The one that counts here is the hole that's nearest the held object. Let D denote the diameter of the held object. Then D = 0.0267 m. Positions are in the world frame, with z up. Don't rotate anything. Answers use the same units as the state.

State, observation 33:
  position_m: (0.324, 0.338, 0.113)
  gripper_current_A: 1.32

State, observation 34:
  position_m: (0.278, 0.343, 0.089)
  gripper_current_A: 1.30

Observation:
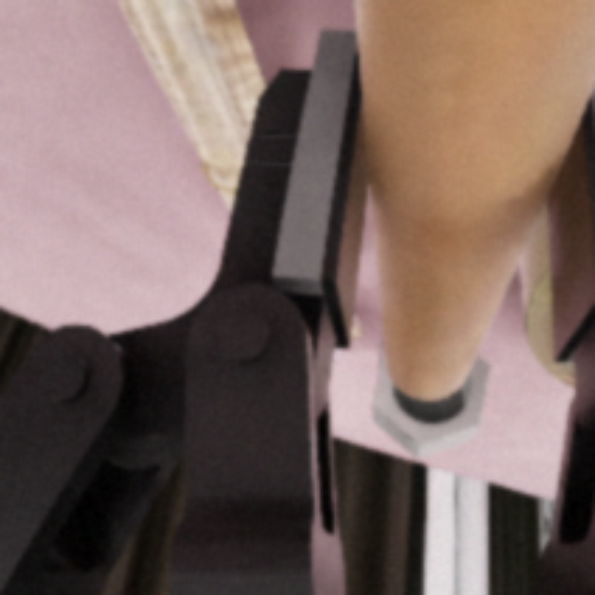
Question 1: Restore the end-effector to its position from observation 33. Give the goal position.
(0.324, 0.338, 0.113)
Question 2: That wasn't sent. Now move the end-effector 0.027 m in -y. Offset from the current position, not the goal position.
(0.000, -0.027, 0.000)
